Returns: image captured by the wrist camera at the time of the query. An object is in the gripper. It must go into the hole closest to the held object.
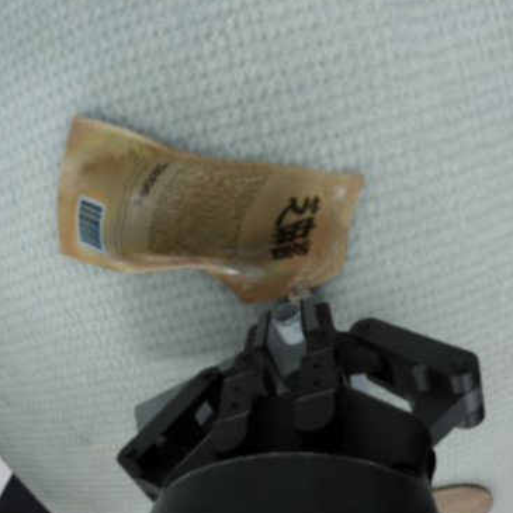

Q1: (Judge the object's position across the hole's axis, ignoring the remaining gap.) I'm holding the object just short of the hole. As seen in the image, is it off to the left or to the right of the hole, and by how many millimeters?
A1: To the right, 9.2 mm

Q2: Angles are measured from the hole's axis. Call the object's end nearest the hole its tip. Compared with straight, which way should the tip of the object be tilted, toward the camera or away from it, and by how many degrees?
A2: Toward the camera, 6°

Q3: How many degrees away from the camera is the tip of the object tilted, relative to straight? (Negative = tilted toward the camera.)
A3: 6°

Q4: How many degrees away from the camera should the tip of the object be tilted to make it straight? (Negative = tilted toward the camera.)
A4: -6°
